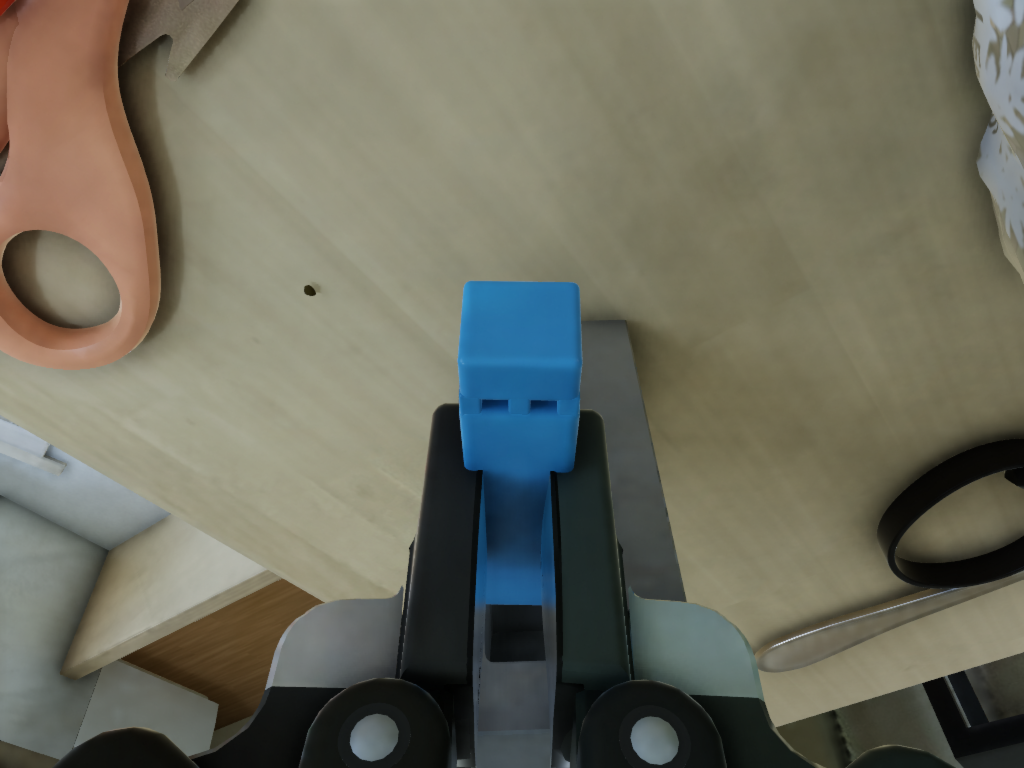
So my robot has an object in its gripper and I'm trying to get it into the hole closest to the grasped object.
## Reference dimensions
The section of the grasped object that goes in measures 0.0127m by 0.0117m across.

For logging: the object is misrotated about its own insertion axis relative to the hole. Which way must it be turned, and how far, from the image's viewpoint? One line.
counterclockwise 3 degrees

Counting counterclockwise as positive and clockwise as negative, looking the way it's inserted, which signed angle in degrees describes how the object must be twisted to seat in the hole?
3°

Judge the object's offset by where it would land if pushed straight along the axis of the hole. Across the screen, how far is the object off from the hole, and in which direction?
3 mm to the left

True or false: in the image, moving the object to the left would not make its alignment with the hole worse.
False

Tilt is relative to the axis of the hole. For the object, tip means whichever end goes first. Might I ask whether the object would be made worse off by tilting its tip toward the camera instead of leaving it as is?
No
